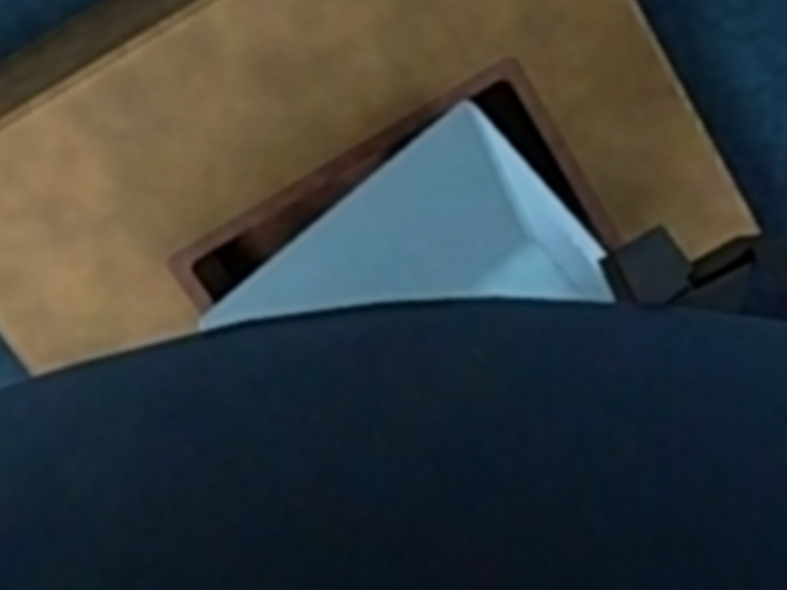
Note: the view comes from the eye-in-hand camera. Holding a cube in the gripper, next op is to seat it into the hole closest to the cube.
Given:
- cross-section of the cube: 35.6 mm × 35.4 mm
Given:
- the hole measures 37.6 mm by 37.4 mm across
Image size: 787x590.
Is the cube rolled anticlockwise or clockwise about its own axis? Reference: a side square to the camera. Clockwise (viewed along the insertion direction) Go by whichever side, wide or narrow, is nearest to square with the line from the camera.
anticlockwise
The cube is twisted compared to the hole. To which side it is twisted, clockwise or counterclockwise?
Counterclockwise
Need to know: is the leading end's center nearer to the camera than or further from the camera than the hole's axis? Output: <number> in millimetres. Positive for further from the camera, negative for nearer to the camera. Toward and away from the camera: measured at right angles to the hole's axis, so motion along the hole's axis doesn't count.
-0.1
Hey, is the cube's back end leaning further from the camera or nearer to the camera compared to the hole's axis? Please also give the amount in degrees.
1 degree nearer
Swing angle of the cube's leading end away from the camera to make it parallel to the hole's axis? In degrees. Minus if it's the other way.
-1
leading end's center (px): (440, 325)
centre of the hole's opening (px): (436, 310)
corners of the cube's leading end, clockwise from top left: (195, 319), (466, 94), (675, 331), (417, 536)
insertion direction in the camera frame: [-0.18, -0.39, 0.90]
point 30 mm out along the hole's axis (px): (487, 449)
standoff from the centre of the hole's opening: 3.8 mm
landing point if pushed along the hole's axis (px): (435, 309)
